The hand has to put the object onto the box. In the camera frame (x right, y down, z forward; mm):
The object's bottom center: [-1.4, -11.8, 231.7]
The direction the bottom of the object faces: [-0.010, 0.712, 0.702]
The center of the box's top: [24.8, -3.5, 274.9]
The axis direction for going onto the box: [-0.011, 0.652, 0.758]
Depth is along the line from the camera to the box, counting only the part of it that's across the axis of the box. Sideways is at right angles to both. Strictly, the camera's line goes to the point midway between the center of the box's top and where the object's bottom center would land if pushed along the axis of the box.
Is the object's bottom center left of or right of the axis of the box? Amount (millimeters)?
left, 24.8 mm
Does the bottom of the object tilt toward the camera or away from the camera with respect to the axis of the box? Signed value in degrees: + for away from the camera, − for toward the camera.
-5
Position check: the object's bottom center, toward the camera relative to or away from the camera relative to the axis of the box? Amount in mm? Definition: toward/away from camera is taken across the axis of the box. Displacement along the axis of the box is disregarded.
toward, 23.9 mm
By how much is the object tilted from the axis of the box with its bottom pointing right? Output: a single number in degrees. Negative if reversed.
0
